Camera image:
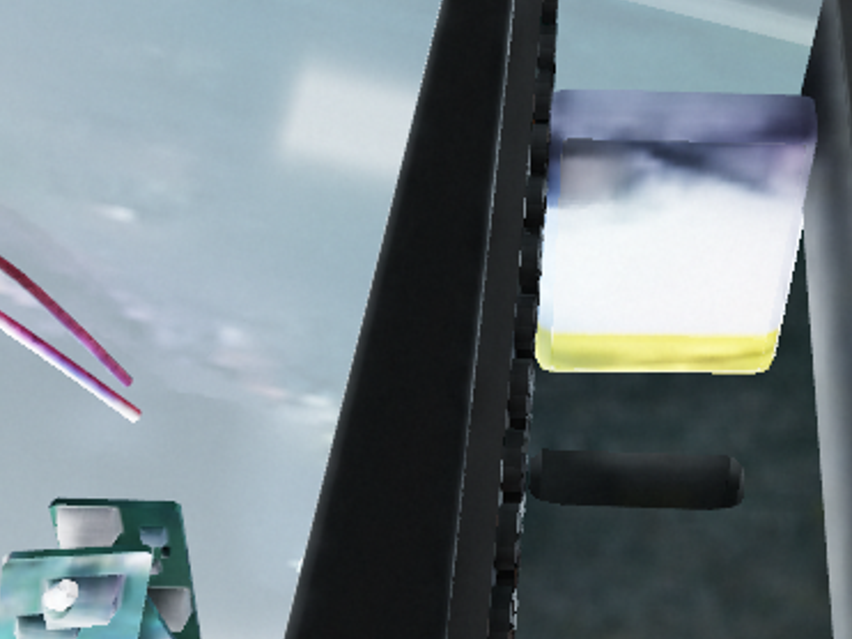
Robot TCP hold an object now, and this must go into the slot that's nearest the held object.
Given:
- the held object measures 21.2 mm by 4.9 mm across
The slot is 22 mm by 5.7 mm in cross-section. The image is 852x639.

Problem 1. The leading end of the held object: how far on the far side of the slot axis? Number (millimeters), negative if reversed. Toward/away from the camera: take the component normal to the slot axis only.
-3.4
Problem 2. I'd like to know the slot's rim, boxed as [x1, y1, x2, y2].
[527, 449, 745, 509]
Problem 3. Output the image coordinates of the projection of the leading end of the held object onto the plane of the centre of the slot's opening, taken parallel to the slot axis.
(631, 512)
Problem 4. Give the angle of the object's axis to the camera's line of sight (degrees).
32
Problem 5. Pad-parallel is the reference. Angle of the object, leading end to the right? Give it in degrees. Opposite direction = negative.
0
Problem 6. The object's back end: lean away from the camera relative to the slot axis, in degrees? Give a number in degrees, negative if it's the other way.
-2
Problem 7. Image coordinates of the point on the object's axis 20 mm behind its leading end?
(671, 214)
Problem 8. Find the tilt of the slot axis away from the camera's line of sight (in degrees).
30
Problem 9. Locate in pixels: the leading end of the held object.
(653, 355)
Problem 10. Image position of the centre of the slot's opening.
(637, 479)
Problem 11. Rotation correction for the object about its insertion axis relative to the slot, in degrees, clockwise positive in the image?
+2
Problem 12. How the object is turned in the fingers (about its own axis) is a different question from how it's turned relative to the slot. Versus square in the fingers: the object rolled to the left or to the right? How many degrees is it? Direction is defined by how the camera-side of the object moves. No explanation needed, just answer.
1° right
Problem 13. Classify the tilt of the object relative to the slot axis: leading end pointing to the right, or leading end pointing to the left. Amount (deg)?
0°
